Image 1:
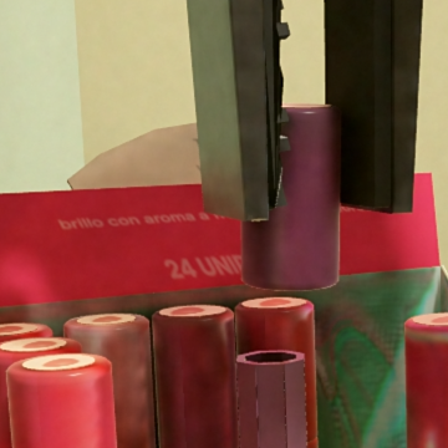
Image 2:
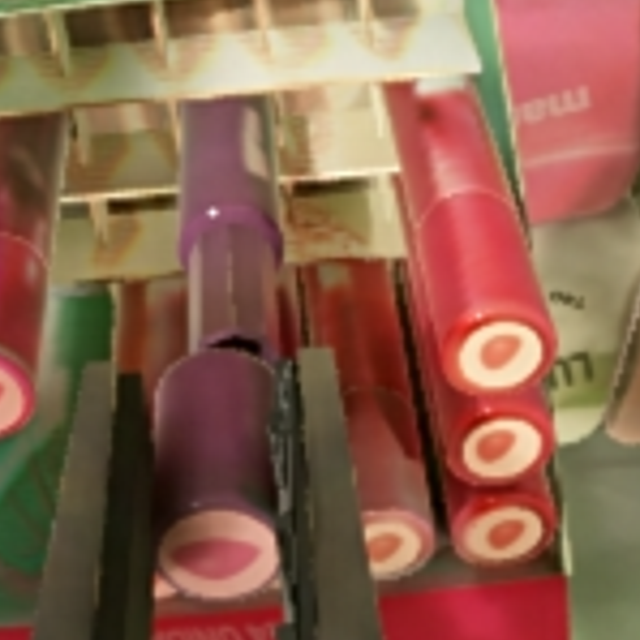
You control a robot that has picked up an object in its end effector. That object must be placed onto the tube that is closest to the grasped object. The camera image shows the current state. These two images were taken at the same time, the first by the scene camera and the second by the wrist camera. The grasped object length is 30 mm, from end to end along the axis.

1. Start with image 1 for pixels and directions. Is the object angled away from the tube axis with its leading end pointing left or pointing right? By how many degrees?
left, 2 deg
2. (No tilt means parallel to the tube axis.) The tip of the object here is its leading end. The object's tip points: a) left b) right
a
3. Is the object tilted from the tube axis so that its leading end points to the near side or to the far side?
far side
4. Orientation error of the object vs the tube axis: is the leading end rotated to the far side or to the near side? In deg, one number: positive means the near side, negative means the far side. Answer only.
-4
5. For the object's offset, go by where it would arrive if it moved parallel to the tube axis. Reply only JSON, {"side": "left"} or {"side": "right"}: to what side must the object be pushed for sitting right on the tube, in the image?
{"side": "left"}
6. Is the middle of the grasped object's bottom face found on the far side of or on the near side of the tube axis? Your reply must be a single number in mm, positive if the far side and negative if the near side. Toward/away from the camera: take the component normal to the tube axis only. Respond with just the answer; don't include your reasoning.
-4.7
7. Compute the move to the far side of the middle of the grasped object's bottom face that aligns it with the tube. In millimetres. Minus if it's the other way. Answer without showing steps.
4.7
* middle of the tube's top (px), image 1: (270, 357)
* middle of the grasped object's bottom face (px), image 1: (289, 281)
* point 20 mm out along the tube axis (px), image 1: (266, 246)
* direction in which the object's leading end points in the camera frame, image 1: [-0.02, 0.97, 0.25]
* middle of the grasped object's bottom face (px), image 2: (220, 398)
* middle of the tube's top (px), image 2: (235, 362)
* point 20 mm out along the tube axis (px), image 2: (238, 459)
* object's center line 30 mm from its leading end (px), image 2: (219, 554)
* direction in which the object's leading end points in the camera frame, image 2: [0.03, -0.48, 0.88]
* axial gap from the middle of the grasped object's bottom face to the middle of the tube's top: 14.2 mm
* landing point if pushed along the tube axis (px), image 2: (218, 331)
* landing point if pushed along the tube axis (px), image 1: (292, 361)
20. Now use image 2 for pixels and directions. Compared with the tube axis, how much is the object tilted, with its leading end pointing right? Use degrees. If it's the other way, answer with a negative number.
1
